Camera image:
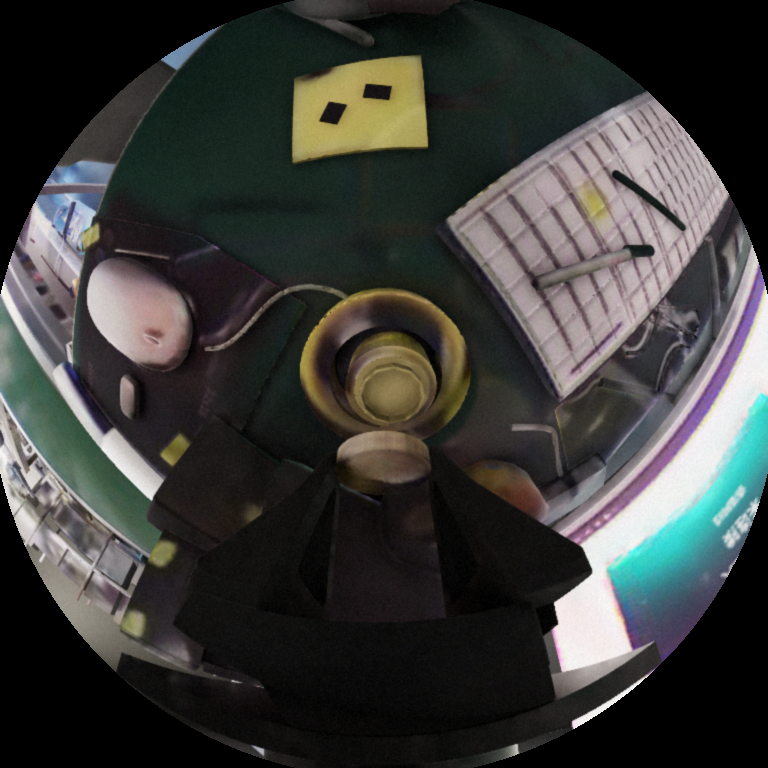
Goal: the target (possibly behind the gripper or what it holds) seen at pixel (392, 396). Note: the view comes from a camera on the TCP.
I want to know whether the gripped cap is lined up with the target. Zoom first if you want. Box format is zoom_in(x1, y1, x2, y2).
zoom_in(290, 320, 500, 530)
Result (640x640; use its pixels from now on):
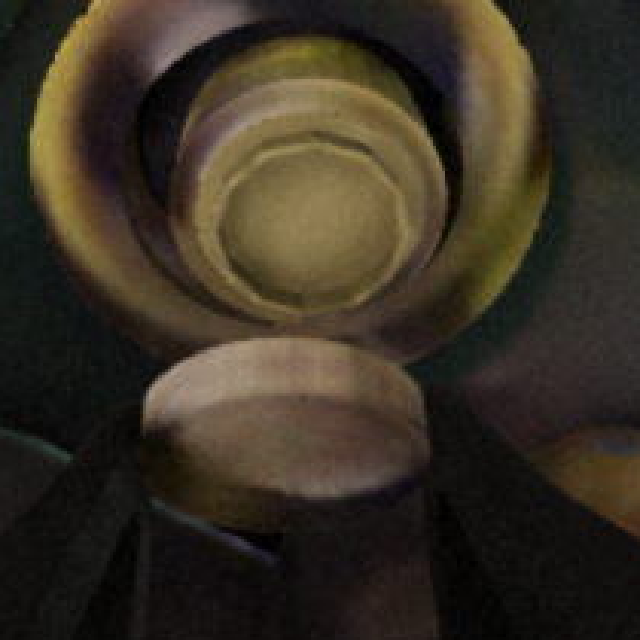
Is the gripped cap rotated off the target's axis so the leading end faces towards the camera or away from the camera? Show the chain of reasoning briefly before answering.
If it were straight, the gripped cap would be seen about 43° from end-on
It's seen about 58° from end-on
Its rear end leans 58 - 43 = 15° away from the camera, so its leading end points towards the camera
=> Towards
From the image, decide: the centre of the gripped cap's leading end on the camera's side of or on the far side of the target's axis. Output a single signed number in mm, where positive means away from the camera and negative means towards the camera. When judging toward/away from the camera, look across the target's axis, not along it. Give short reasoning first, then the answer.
Leading end at (283, 422), target at (310, 233)
Gap along the axis ≈ 34.8 mm
Pushed straight on, it lands at (281, 287)
Its miss has a component of 51.8 px away from the camera
Scale that way ≈ 4.9 px/mm
Offset = 51.8 / 4.9 = 10.6 mm
=> 10.6
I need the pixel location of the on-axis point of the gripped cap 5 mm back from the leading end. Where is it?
(284, 452)
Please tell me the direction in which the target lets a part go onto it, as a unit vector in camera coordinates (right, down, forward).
[-0.02, -0.46, 0.89]
